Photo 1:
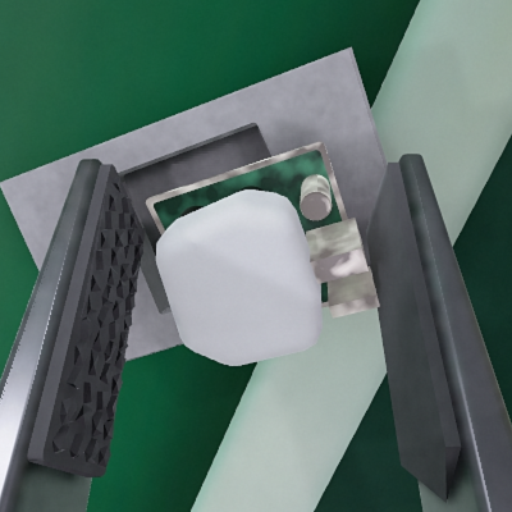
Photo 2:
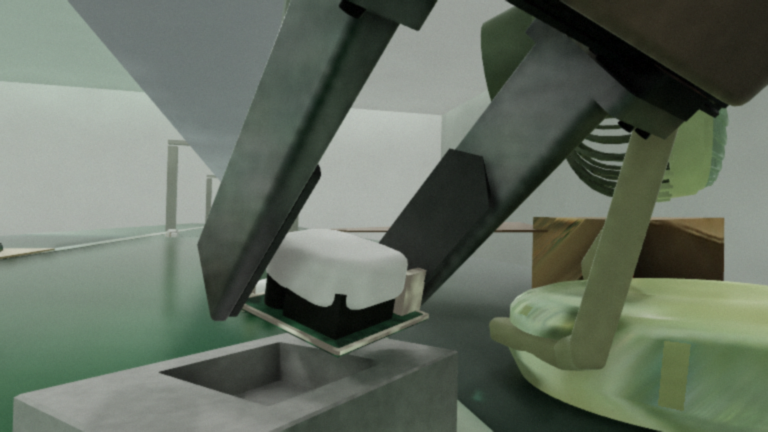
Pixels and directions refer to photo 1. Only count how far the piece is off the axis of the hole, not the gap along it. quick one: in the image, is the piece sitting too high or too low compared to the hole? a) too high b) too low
b

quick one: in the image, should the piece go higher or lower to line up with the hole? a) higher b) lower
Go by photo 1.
a

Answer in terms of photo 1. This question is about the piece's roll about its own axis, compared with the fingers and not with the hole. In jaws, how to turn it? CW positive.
+19°

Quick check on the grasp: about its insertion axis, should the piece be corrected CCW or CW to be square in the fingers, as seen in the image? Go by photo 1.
CW

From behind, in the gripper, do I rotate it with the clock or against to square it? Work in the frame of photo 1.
with

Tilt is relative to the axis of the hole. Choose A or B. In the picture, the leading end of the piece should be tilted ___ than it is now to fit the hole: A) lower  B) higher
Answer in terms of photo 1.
A

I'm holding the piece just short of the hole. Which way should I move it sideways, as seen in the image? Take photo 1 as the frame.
Left.

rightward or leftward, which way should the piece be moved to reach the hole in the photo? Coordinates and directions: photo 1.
leftward

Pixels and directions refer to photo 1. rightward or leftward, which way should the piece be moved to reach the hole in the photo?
leftward
